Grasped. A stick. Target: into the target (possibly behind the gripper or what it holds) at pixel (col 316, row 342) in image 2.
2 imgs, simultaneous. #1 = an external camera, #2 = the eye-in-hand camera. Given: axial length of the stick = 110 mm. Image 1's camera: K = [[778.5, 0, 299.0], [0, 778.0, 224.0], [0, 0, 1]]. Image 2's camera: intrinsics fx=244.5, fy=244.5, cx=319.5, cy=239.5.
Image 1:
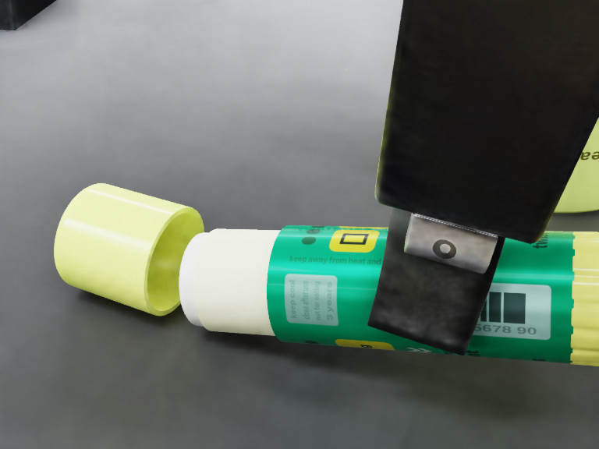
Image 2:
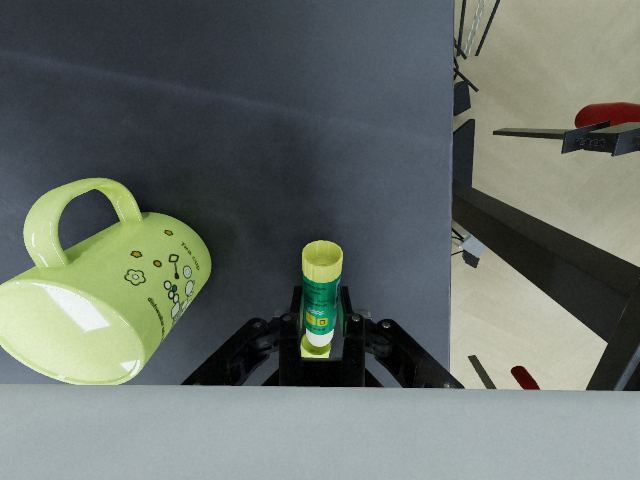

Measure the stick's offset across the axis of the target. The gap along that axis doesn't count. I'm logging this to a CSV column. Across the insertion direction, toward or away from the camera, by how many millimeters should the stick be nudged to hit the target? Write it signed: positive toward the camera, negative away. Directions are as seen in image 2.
1.8
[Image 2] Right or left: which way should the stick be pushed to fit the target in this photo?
It should be pushed to the left.
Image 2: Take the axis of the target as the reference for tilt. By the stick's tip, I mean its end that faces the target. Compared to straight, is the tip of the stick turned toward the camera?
No
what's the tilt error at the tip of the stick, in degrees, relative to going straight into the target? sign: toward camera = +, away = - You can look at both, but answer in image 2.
-13°
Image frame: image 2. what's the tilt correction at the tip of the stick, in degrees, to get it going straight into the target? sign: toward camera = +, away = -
+13°
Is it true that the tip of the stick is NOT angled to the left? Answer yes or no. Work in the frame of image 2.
yes
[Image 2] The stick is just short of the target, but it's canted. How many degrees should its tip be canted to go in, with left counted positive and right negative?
+5°
